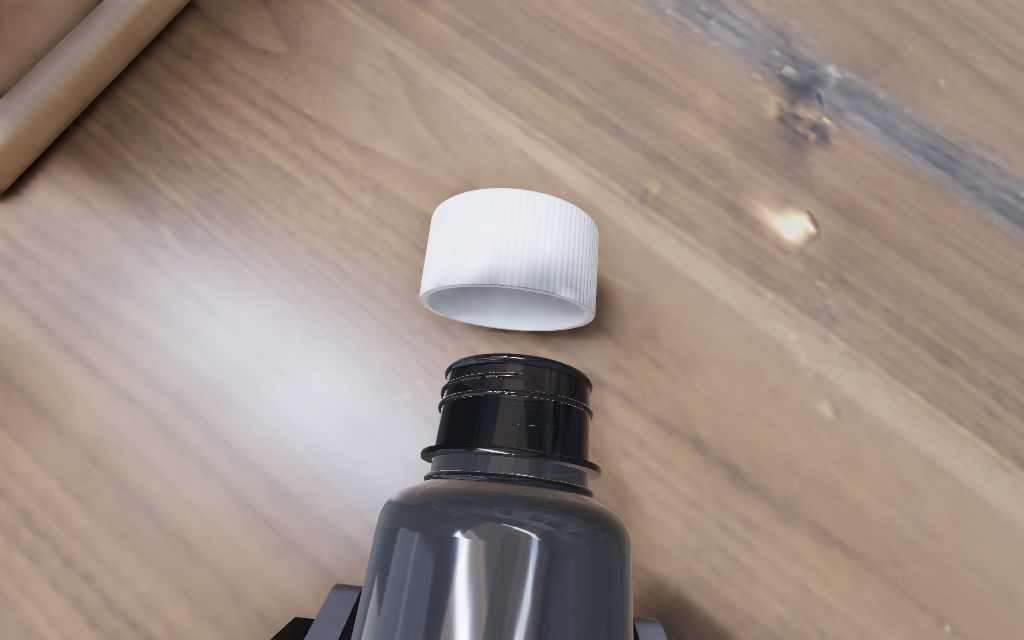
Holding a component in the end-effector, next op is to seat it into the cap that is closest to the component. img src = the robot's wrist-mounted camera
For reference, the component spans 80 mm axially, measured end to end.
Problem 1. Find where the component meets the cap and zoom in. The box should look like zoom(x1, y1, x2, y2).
zoom(190, 60, 730, 600)
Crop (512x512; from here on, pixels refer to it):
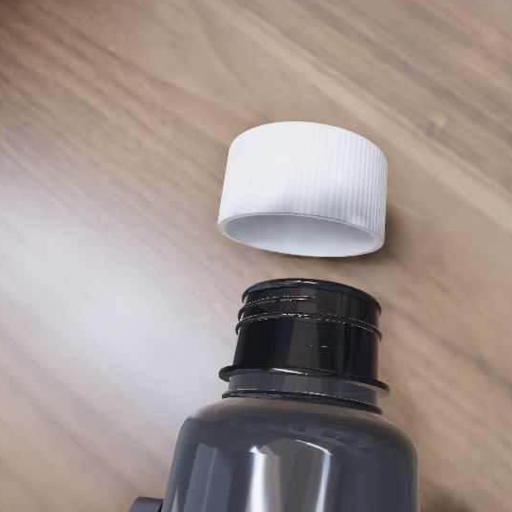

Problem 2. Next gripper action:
Swing the component's back end 14° further from the camera, pivoting on its leading end. Shift the component 3.9 mm to the left and 8.1 mm nearer to the camera. Then slide it straight in.
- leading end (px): x=311, y=303
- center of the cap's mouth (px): x=300, y=238
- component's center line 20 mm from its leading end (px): x=302, y=393
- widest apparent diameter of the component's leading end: 140 px
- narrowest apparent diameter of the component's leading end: 46 px
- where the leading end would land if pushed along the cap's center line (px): x=316, y=248
